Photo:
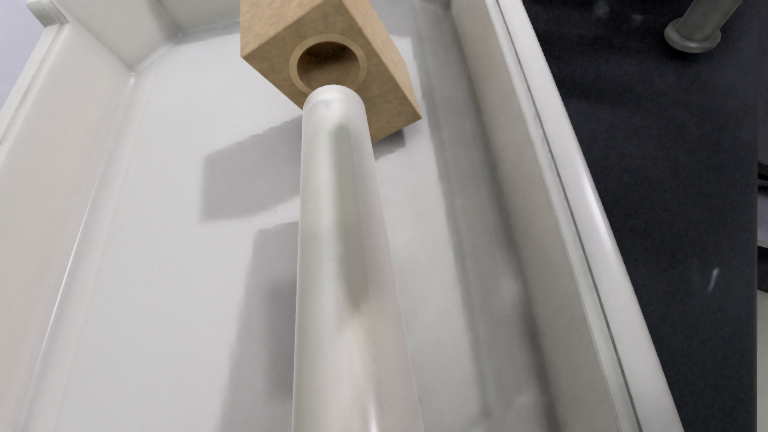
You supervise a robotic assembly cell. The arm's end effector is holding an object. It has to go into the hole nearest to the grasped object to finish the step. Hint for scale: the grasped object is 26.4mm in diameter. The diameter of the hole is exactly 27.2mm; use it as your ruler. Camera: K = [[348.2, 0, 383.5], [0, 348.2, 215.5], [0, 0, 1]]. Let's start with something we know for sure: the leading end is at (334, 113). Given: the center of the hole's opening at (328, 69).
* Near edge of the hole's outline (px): (324, 41)
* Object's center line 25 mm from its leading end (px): (337, 149)
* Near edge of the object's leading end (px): (330, 84)
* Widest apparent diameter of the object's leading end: 62 px
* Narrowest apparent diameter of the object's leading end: 55 px
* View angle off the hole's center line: 40°
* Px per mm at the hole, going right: 2.3
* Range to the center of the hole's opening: 16.6 cm
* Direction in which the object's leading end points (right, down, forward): [-0.13, -0.74, 0.66]
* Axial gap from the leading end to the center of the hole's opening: 1.9 cm
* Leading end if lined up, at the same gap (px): (334, 101)
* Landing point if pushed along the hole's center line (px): (329, 82)
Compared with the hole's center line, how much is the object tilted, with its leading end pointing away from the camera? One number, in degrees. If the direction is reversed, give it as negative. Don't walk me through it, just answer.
15
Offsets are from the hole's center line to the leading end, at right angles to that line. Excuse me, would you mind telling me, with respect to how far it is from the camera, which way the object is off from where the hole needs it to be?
Too far from the camera
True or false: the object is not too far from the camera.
False
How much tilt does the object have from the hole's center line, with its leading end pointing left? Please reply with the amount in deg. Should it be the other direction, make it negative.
-3
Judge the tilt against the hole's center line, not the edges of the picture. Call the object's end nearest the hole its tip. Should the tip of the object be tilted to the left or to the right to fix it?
The tip should be tilted to the left.
